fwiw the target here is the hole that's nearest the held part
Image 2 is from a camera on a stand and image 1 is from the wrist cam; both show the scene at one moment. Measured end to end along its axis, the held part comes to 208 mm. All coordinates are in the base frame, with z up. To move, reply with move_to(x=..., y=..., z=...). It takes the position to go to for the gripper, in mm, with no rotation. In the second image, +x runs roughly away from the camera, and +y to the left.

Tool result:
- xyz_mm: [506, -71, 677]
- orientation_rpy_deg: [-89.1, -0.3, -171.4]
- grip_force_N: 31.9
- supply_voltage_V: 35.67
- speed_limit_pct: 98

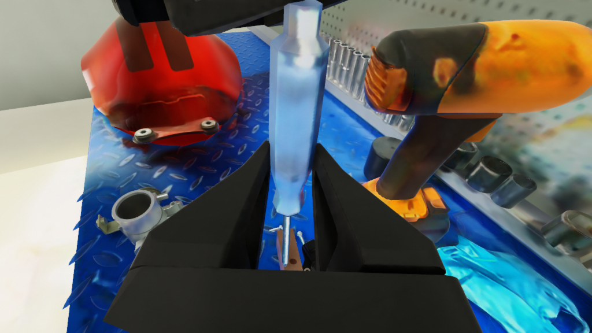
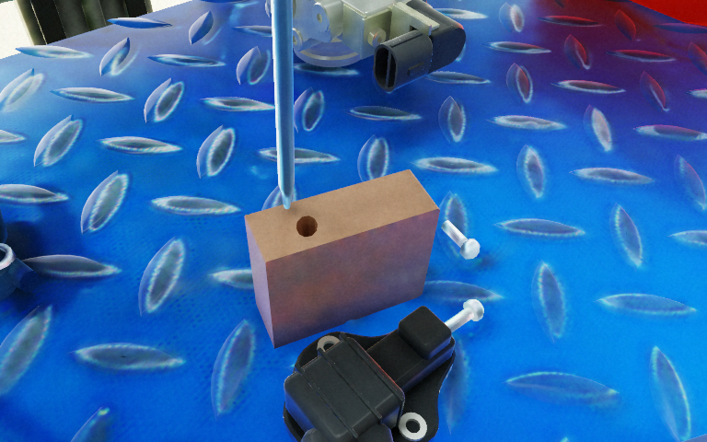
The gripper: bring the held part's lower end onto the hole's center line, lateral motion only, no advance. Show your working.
Now at [506, -71, 677]
Move by [-7, -5, 0]
x: 506 - 7 = 499
y: -71 - 5 = -76
z: 677 + 0 = 677
Answer: move_to(x=499, y=-76, z=677)
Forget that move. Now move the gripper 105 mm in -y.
move_to(x=506, y=-176, z=677)
